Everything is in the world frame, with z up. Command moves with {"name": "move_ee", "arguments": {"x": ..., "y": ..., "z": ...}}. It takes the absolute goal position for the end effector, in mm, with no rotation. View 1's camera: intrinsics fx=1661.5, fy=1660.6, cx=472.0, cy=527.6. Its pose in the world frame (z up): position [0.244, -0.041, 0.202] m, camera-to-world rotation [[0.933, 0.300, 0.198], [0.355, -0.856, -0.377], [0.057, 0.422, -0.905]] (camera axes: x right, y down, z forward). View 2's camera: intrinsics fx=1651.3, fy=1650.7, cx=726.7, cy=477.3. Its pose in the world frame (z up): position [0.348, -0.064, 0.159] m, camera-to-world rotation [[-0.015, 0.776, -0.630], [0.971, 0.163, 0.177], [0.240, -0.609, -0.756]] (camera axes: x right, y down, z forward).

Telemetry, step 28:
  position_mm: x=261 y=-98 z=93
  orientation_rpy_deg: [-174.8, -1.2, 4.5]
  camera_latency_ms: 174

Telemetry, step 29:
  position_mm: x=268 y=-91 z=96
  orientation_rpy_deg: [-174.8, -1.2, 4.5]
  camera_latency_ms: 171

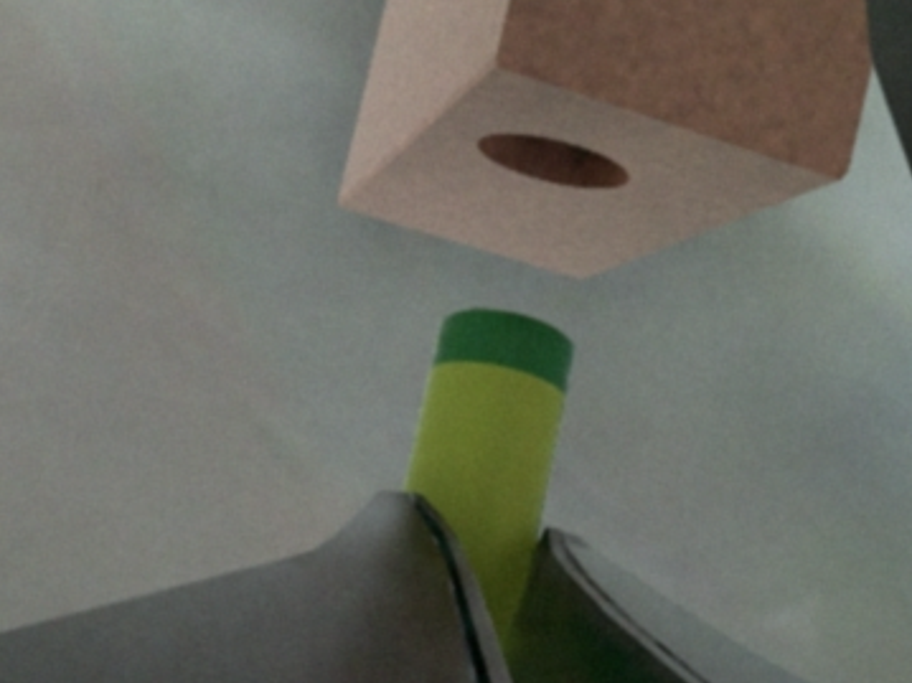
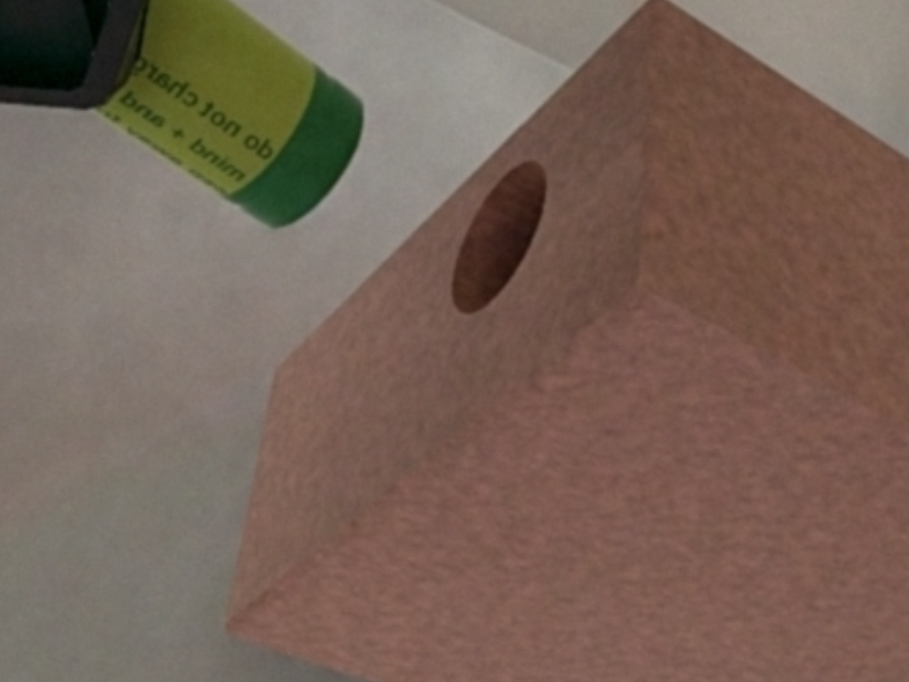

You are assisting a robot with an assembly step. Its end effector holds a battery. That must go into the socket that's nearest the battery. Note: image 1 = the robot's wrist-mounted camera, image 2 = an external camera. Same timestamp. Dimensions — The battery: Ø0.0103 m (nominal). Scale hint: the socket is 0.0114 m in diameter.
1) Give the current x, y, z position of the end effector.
x=268 y=-91 z=96
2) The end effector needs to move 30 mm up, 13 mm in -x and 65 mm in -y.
{"name": "move_ee", "arguments": {"x": 255, "y": -156, "z": 126}}
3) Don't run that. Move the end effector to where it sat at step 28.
{"name": "move_ee", "arguments": {"x": 261, "y": -98, "z": 93}}
